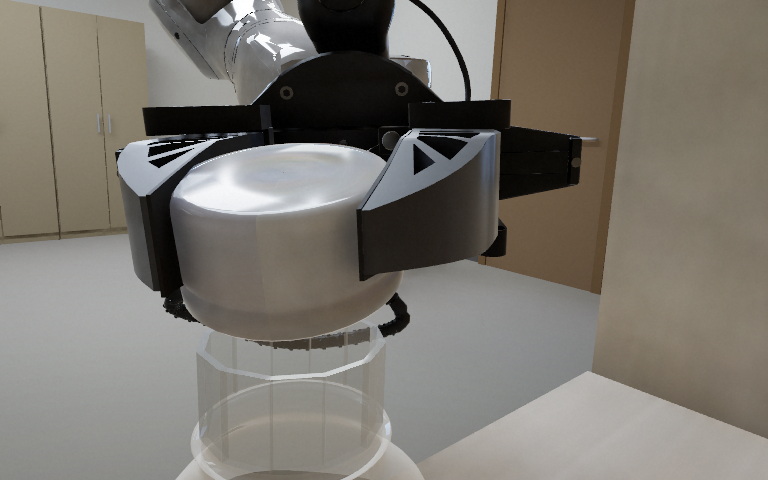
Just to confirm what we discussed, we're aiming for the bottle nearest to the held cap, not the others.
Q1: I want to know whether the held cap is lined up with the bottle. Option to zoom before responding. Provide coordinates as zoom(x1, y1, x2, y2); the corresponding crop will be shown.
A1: zoom(140, 50, 520, 430)
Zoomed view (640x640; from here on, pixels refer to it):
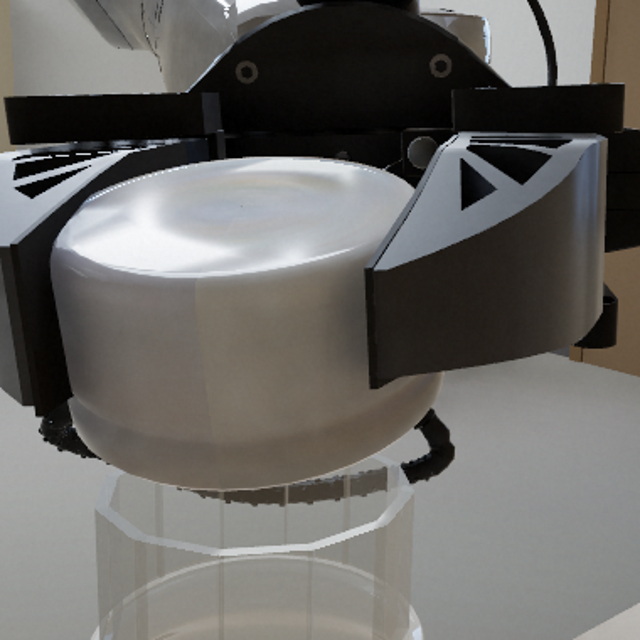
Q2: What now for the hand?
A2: Swing the held cap's tail end 6° to the right and 15° further from the camera, pivoting on its leading end. Shift the held cap 1.9 mm nearer to the camera. Then guide it straight on.
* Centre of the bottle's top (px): [259, 483]
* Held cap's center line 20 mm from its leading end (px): [242, 212]
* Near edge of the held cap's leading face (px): [270, 491]
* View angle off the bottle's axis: 68°
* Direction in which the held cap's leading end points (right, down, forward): [0.03, 0.89, 0.46]
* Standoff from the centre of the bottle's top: 11.8 mm
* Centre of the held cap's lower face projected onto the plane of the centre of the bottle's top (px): [263, 477]
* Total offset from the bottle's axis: 1.9 mm
